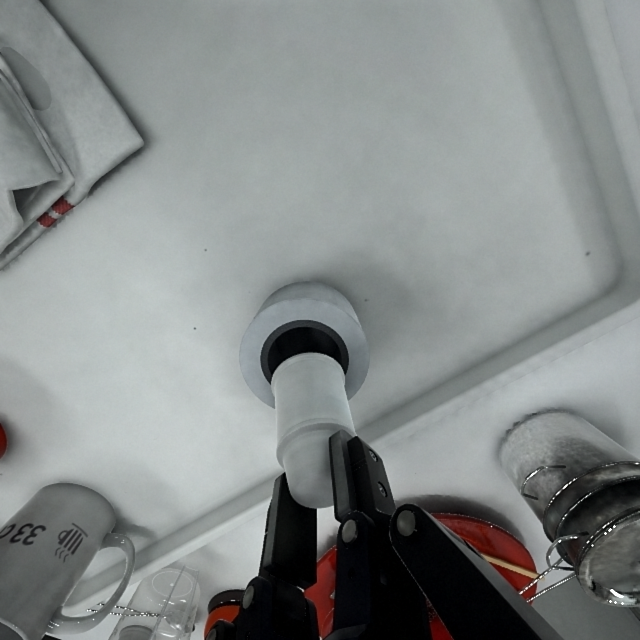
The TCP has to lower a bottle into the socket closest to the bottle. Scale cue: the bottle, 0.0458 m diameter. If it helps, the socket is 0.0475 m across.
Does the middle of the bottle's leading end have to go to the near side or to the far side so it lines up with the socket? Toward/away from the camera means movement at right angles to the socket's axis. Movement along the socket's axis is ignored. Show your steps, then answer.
Leading end at (308, 382), socket at (304, 361)
Gap along the axis ≈ 7.9 mm
Pushed straight in, it lands at (308, 375)
Its miss has a component of 14.0 px to the far side
Scale that way ≈ 1.38 px/mm
Offset = 14.0 / 1.38 = 10.1 mm
So: Near side
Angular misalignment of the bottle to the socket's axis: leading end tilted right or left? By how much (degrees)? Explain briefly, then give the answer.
Leading end at (308, 382)
50 mm back along its center line: (318, 452)
If it were straight, that would be at (305, 439)
The difference has a component of 13.5 px right
At about 2.13 px/mm, that's 13.5 / 2.13 = 6.3 mm
Its tail end leans asin(6.3 / 50) = 7° that way, so its leading end points left
So: Left, 7°
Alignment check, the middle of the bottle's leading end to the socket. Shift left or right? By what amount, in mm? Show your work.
Leading end at (308, 382), socket at (304, 361)
Gap along the axis ≈ 7.9 mm
Pushed straight in, it lands at (308, 375)
Its miss has a component of 4.8 px right
Scale that way ≈ 1.55 px/mm
Offset = 4.8 / 1.55 = 3.1 mm
So: Left, 3.1 mm
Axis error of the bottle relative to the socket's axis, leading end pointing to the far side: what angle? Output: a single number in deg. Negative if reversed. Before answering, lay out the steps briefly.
Leading end at (308, 382)
50 mm back along its center line: (318, 452)
If it were straight, that would be at (305, 439)
The difference has a component of 14.9 px to the far side
At about 1.72 px/mm, that's 14.9 / 1.72 = 8.7 mm
Its tail end leans asin(8.7 / 50) = 10° that way, so its leading end points to the near side
So: -10
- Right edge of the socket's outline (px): (341, 363)
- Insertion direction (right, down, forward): [-0.02, -0.32, 0.95]
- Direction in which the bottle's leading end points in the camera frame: [-0.13, -0.49, 0.86]
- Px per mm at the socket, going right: 1.6
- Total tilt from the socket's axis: 12°
